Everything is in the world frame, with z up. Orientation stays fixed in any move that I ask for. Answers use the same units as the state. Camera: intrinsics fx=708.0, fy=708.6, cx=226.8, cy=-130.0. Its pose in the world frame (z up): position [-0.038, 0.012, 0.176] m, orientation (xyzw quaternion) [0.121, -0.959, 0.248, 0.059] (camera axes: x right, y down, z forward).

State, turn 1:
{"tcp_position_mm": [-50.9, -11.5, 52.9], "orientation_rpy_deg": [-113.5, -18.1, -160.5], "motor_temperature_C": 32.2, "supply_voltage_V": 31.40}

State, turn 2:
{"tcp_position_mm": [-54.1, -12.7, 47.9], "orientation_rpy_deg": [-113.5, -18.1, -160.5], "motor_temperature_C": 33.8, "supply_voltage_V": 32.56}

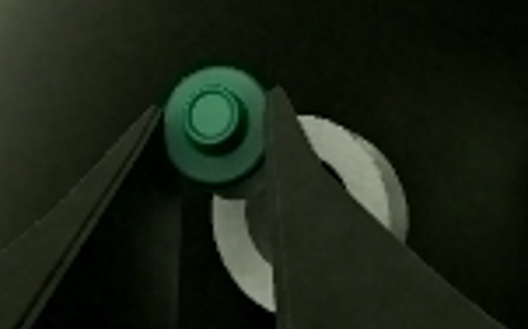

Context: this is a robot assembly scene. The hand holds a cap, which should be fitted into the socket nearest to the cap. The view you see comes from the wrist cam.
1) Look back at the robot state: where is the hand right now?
[-54.1, -12.7, 47.9]
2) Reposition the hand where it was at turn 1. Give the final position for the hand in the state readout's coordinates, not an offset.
[-50.9, -11.5, 52.9]
